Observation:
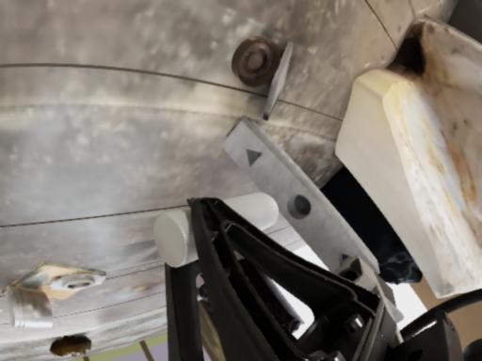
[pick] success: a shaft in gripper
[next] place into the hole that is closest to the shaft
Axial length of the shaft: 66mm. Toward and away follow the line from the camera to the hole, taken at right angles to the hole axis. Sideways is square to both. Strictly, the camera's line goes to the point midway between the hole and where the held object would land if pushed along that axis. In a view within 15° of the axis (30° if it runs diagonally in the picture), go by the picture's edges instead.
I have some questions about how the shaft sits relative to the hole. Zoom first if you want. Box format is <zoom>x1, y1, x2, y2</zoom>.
<zoom>170, 110, 370, 310</zoom>
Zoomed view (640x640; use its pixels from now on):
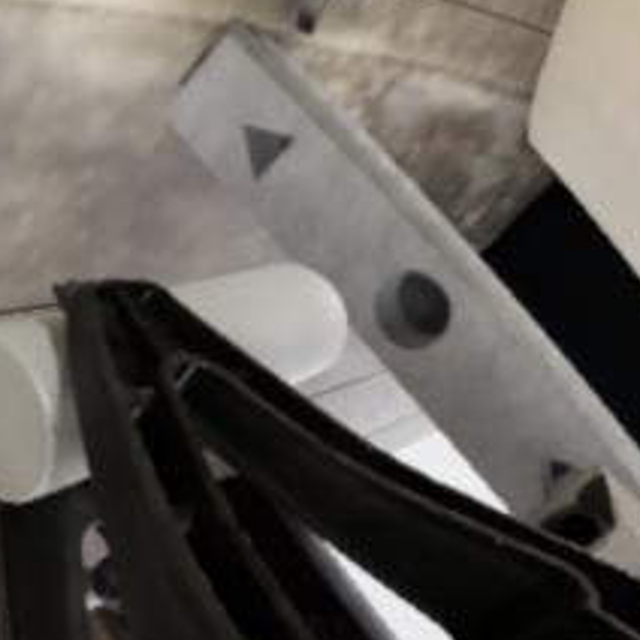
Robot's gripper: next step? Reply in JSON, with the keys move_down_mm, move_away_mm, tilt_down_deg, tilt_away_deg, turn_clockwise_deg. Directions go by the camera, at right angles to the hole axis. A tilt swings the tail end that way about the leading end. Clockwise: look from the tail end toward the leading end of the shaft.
{"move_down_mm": 7.2, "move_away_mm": 0.1, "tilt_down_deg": 0, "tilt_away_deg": -6, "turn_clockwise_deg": 0}
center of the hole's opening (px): [411, 309]
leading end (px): [297, 318]
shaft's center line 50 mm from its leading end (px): [101, 381]
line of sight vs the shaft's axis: 30°
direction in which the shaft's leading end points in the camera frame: [0.55, -0.05, 0.83]
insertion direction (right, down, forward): [0.47, -0.01, 0.88]
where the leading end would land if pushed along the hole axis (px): [401, 284]
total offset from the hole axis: 7.2 mm
